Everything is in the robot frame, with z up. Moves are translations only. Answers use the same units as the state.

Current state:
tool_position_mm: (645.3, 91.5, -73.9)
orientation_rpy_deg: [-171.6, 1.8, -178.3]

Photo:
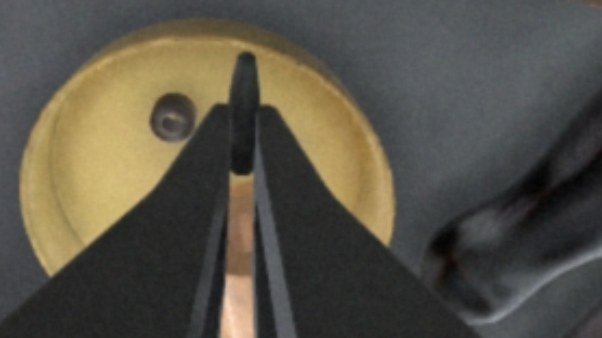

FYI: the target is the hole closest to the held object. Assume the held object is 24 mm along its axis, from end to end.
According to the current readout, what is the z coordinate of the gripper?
-73.9
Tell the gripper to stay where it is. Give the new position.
(645.3, 91.5, -73.9)
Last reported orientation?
[-171.6, 1.8, -178.3]
